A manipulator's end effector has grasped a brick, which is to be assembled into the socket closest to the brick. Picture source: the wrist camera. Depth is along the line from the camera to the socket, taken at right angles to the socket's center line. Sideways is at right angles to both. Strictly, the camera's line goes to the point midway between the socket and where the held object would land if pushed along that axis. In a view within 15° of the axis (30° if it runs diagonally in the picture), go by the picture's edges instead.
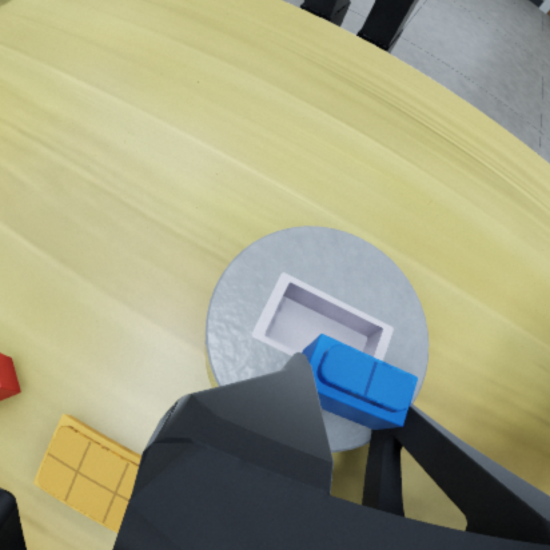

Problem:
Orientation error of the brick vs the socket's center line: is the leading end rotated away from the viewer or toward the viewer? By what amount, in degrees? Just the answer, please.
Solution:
2 degrees toward
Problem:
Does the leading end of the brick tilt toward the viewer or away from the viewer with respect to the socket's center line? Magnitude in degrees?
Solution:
2 degrees toward
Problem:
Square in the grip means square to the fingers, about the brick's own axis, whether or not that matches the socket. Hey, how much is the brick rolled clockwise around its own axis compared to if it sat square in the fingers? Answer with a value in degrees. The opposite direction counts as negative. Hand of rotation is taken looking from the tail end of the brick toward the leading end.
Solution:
0
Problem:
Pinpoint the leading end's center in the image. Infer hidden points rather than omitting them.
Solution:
(340, 390)
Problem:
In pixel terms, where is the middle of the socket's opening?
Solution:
(326, 332)
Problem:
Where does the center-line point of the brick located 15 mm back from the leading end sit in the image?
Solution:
(357, 383)
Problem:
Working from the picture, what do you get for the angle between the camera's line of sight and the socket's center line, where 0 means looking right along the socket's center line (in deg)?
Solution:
22
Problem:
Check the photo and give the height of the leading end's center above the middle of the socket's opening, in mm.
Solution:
4
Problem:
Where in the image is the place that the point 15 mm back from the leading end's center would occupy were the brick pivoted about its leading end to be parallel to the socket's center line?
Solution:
(357, 385)
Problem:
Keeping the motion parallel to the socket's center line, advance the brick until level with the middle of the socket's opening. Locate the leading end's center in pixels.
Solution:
(336, 391)
